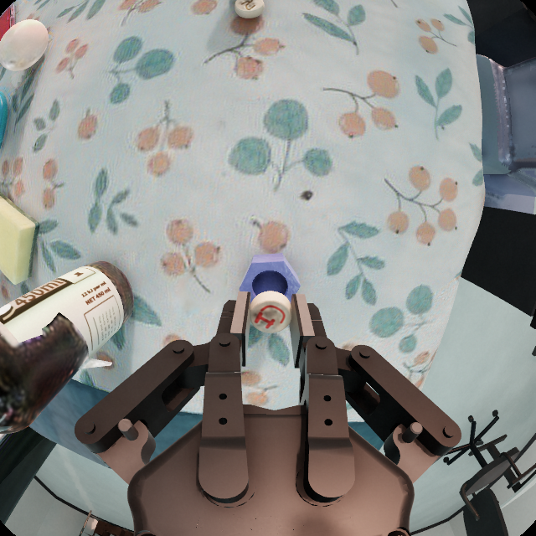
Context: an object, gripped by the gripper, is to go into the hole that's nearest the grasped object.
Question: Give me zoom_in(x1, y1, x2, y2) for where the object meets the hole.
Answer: zoom_in(220, 250, 330, 360)
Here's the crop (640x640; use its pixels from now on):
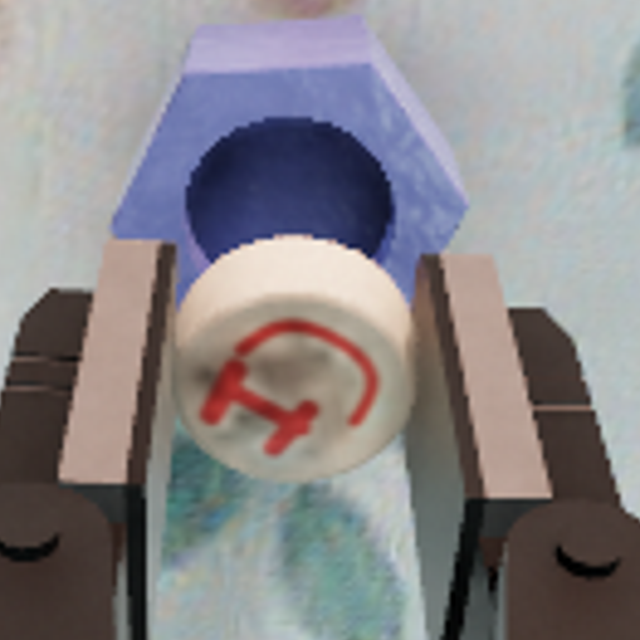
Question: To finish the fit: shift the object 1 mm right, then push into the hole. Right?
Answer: Not yet. That move goes the wrong way. Tilt the object's back end 9.2° towards the camera, pivoting on its leading end. Shift the object 1 mm left. Then guide it straight in.
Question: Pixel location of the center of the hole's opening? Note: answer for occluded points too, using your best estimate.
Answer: [288, 219]
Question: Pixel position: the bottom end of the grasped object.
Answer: [293, 333]
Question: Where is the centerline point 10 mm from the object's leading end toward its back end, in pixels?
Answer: [293, 392]
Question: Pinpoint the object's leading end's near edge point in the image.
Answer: [294, 231]
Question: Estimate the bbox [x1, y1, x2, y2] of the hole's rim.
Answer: [182, 117, 395, 315]
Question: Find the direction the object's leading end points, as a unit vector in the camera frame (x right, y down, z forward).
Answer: [0.01, -0.43, 0.90]
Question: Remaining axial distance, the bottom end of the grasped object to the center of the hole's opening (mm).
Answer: 32 mm
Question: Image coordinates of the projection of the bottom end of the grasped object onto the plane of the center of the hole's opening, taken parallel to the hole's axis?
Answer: [293, 220]
